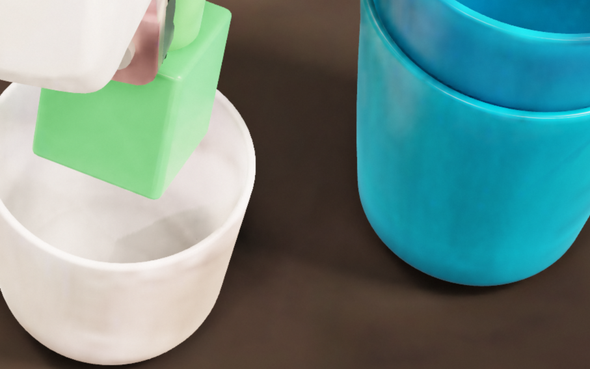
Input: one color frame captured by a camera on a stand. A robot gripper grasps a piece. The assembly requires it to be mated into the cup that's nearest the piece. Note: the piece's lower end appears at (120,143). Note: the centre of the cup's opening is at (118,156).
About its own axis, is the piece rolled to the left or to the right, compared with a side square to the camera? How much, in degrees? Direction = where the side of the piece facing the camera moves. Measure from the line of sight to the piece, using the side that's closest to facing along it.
left, 17°
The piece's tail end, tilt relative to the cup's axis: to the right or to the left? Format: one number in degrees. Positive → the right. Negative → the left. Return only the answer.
5
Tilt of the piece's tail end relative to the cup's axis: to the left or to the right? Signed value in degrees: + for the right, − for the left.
5
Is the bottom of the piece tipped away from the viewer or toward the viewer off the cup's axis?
toward
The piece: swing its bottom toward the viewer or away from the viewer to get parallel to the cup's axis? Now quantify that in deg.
away, 15°
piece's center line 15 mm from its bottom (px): (130,91)
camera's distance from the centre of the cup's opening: 58.1 cm
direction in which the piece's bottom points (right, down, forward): [-0.21, 0.76, 0.61]
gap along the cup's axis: 5 mm
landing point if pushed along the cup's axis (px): (119,156)
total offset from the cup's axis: 0 mm
